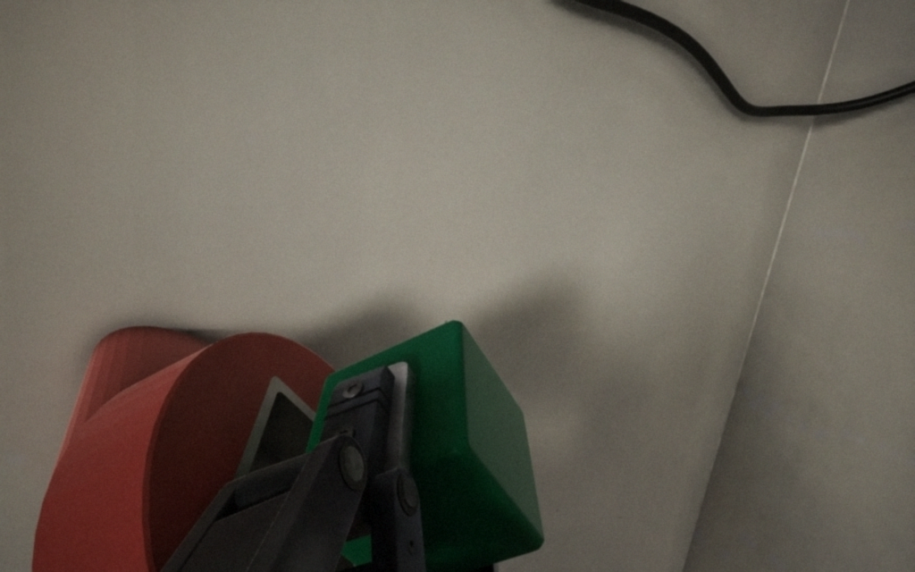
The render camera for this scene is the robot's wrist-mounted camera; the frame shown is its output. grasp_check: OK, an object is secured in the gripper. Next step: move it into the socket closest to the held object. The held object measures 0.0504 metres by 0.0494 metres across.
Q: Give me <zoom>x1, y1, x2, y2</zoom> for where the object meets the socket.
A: <zoom>120, 92, 600, 572</zoom>
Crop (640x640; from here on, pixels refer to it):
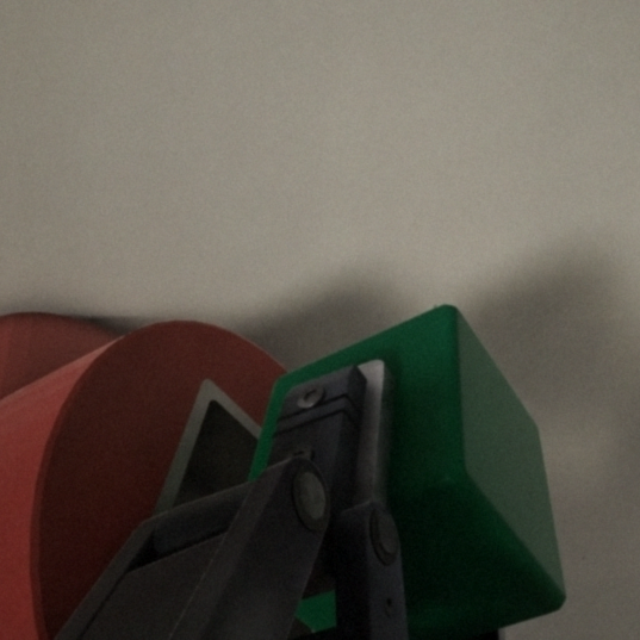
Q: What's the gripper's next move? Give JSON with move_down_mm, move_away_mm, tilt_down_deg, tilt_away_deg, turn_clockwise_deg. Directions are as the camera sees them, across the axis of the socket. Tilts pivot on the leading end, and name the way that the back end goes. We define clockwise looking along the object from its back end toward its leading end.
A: {"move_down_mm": 0.3, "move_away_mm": -5.1, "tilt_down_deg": 0, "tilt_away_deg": 0, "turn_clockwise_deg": -1}
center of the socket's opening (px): (254, 542)
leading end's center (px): (314, 517)
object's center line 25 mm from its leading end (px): (406, 482)
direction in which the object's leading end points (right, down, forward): [-0.88, 0.41, 0.24]
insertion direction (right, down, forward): [-0.88, 0.42, 0.24]
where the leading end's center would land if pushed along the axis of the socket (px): (266, 536)
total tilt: 1°
